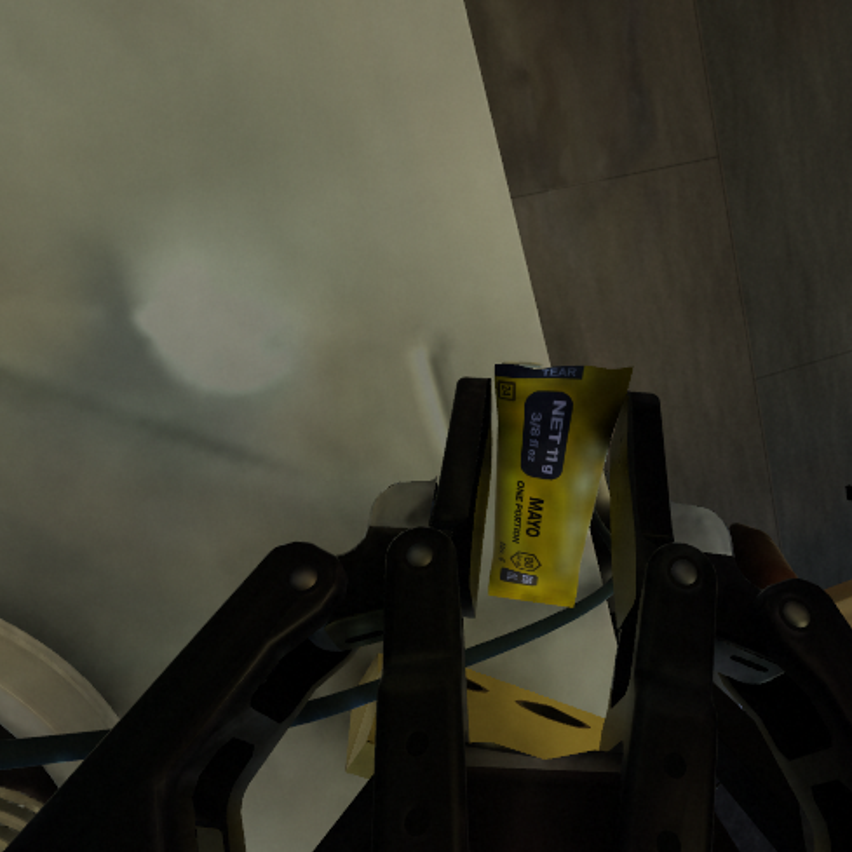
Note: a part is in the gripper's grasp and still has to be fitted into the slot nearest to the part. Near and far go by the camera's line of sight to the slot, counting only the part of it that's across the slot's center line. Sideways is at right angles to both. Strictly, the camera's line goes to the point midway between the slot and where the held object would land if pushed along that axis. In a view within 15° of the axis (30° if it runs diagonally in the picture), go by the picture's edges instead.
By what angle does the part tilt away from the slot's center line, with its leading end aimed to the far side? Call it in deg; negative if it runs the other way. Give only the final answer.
+19
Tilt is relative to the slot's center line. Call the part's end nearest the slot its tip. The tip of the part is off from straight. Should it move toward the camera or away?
toward
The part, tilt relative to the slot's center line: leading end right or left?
Right
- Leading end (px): (530, 601)
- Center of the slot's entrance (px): (448, 676)
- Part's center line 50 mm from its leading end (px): (543, 509)
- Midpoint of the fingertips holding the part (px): (556, 410)
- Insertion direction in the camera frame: [-0.47, 0.68, 0.56]
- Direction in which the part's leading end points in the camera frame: [-0.08, 0.67, 0.74]
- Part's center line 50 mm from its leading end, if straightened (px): (609, 505)
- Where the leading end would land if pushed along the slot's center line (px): (464, 681)
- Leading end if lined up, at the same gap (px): (512, 594)
